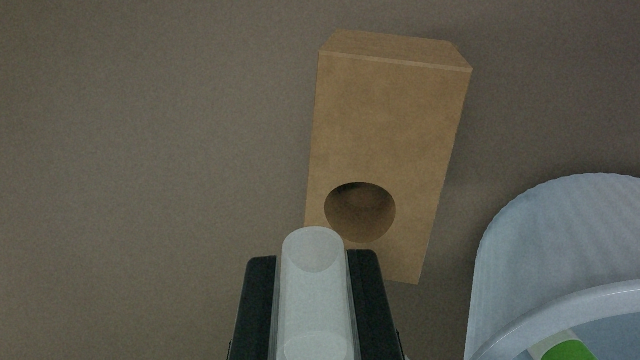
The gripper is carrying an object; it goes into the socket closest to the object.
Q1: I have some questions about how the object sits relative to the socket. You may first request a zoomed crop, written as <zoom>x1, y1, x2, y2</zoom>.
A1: <zoom>210, 90, 480, 360</zoom>
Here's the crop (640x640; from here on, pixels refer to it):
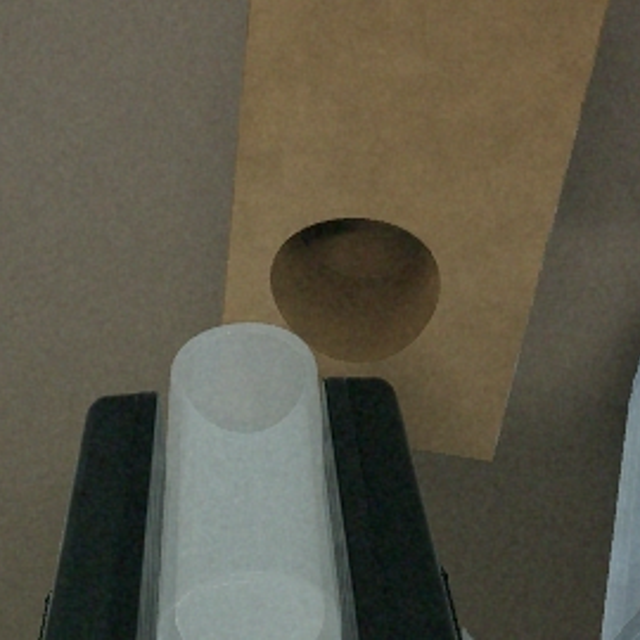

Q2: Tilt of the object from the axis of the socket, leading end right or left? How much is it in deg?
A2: 10° left

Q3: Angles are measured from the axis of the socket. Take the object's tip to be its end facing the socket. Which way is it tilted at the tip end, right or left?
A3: left

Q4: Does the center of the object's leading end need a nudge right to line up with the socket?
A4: yes

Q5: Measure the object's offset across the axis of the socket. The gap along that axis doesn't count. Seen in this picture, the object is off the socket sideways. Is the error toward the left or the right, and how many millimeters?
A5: Toward the left, 10 mm

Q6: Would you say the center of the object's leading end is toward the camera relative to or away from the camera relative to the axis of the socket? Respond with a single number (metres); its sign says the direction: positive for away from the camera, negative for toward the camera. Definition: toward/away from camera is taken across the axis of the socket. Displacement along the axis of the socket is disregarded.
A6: +0.012

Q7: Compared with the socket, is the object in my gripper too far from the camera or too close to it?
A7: It's too far from the camera.

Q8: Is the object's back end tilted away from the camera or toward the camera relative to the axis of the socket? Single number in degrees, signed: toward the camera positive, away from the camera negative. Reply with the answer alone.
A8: +2

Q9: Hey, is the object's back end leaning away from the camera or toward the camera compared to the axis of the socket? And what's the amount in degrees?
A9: 2° toward

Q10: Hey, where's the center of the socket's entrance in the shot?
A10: (354, 290)

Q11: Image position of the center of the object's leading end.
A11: (244, 381)

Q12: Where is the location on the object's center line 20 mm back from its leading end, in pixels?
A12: (248, 513)

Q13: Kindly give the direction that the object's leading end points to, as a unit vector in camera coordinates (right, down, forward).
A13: [-0.03, -0.44, 0.90]

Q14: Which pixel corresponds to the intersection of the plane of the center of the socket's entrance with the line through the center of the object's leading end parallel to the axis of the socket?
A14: (248, 367)
